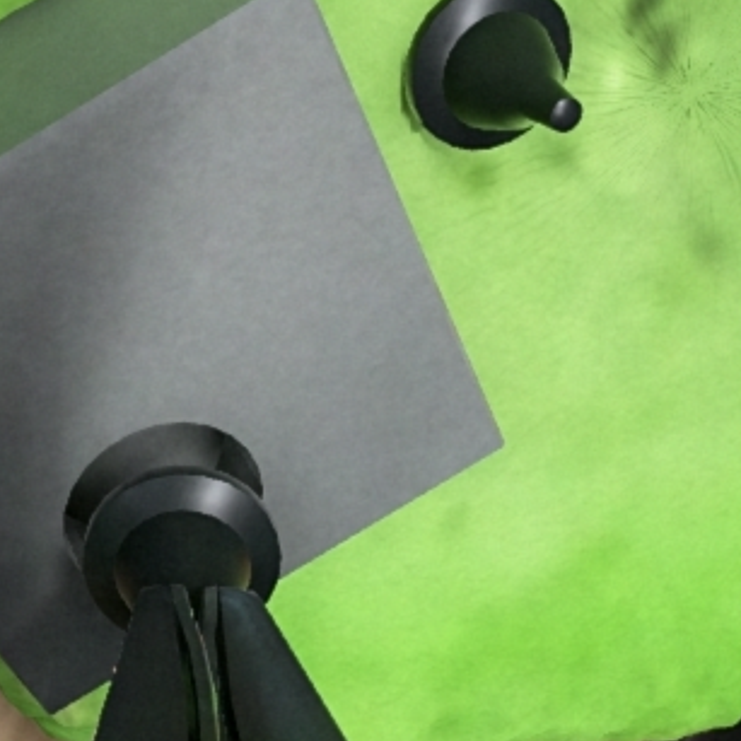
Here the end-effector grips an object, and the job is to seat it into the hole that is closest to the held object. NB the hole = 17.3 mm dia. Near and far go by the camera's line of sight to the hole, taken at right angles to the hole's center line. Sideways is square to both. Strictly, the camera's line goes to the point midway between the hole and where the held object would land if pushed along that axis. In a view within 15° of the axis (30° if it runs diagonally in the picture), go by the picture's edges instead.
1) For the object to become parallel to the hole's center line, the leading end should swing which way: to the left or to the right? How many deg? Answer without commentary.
12° left

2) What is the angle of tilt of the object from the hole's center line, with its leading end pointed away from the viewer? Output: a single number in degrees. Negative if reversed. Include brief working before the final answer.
Leading end at (181, 546)
10 mm back along its center line: (184, 613)
If it were straight, that would be at (219, 622)
The difference has a component of 20.3 px toward the viewer
At about 9.82 px/mm, that's 20.3 / 9.82 = 2.1 mm
Its tail end leans asin(2.1 / 10) = 12° that way, so its leading end points away from the viewer
Final answer: 12

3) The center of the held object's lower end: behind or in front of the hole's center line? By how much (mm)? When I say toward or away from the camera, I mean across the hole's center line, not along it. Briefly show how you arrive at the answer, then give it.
Leading end at (181, 546), hole at (164, 512)
Gap along the axis ≈ 4.6 mm
Pushed straight in, it lands at (164, 514)
Its miss has a component of 1.9 px away from the viewer
Scale that way ≈ 9.36 px/mm
Offset = 1.9 / 9.36 = 0.2 mm
Final answer: 0.2 mm behind

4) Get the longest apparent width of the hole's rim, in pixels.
209

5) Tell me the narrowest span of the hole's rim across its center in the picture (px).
163

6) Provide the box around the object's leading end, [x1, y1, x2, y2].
[83, 458, 278, 628]

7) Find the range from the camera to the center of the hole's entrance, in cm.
11.9 cm

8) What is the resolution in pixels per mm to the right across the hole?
12.0

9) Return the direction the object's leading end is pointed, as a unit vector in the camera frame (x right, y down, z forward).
[0.00, -0.45, 0.89]

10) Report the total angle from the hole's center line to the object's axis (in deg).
17
